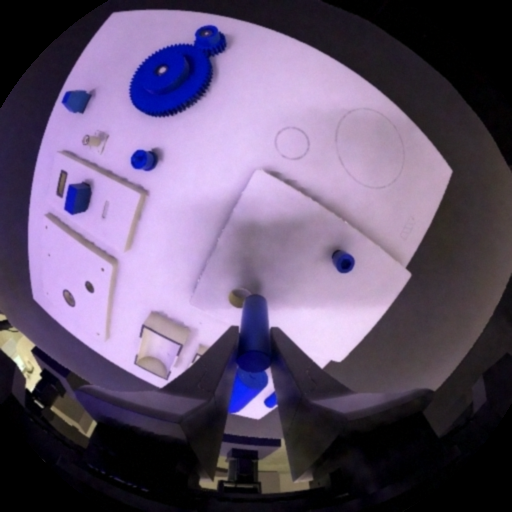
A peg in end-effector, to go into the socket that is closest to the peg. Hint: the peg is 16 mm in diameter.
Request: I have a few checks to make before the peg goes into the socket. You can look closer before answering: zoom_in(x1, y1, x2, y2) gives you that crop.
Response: zoom_in(200, 240, 310, 350)
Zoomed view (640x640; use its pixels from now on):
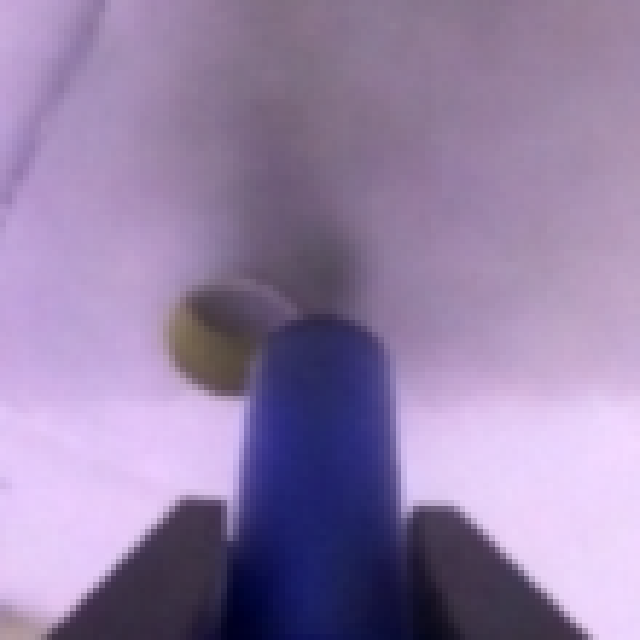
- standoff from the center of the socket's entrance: 10.5 mm
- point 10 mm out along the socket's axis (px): (229,386)

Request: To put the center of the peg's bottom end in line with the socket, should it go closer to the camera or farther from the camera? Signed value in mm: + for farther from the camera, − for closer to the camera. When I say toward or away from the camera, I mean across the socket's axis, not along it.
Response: 2.7

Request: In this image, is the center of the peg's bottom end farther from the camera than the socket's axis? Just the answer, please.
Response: no
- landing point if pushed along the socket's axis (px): (322,327)
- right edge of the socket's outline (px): (305,345)
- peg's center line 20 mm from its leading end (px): (319,484)
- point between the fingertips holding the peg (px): (300,550)

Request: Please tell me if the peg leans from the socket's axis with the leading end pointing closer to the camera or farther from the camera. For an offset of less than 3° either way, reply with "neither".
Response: neither
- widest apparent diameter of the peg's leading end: 143 px
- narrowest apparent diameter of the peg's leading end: 119 px
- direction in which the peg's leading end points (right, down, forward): [0.01, -0.33, 0.94]
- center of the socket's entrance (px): (234,340)

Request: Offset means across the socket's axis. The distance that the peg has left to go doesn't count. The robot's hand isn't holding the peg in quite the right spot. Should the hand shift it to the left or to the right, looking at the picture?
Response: It should shift it to the left.

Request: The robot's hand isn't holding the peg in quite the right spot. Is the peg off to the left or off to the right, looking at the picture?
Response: It's off to the right.
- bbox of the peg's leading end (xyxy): [250, 313, 393, 432]
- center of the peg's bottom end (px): (322,374)
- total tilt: 1°
